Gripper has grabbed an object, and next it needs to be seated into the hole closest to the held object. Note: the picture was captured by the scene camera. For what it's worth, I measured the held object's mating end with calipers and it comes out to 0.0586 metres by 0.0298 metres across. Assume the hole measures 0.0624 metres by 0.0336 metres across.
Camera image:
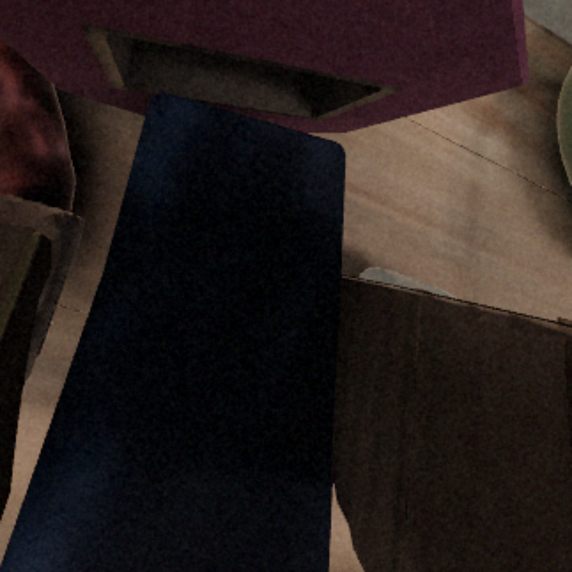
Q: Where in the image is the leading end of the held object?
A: (242, 130)
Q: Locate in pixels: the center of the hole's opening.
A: (240, 88)
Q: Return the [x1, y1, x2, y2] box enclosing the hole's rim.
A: [103, 32, 385, 118]
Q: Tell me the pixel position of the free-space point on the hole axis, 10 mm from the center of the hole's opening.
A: (237, 124)
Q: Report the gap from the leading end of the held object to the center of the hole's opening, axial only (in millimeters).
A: 7.4 mm
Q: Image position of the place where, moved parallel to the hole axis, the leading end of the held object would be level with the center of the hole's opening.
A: (244, 108)
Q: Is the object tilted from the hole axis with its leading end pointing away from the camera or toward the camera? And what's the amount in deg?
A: Away, 7°
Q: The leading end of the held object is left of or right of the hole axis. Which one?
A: Right
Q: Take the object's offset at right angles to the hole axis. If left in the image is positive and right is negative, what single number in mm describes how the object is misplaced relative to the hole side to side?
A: -1.7 mm
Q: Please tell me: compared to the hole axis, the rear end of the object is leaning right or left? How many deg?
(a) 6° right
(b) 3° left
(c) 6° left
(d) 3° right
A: c
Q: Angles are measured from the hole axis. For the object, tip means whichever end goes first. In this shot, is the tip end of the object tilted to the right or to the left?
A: It's tilted to the right.
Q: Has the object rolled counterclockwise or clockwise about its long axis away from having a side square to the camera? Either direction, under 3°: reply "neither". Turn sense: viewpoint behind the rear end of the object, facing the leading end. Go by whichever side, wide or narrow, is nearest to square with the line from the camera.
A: Clockwise
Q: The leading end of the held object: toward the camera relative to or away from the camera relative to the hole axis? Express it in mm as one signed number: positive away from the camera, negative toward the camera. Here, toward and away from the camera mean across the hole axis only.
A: 18.9
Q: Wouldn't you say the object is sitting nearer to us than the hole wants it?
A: No
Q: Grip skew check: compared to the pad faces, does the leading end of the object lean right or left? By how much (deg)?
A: 0°
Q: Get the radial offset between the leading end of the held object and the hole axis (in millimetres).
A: 19.0 mm
